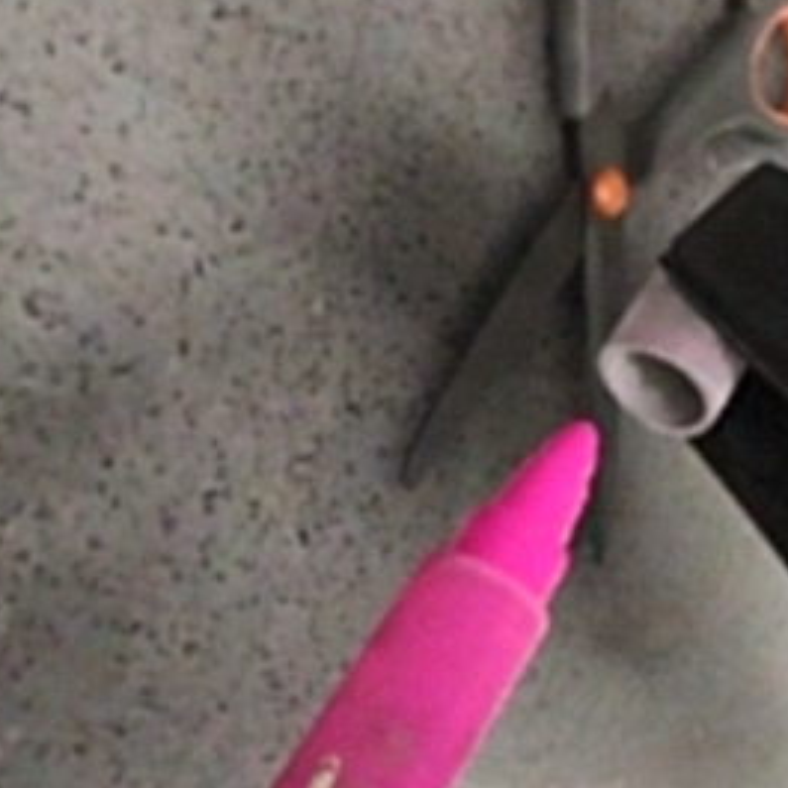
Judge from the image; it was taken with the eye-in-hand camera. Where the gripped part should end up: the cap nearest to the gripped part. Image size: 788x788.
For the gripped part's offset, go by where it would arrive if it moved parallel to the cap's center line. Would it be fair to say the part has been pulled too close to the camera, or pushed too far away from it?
pushed

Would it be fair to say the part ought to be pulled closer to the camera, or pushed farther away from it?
pulled

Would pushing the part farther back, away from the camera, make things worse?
Yes

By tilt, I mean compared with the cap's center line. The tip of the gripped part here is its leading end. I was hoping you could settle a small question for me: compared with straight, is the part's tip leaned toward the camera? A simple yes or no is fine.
No

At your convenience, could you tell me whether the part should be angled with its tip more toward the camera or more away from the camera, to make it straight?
Toward

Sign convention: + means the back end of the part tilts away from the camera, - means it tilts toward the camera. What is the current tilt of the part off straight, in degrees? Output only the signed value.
-2

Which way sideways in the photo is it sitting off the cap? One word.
left

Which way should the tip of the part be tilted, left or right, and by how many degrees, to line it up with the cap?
Right, 2 degrees

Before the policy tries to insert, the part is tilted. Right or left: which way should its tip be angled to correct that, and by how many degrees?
Right, 2 degrees

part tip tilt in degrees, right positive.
-2
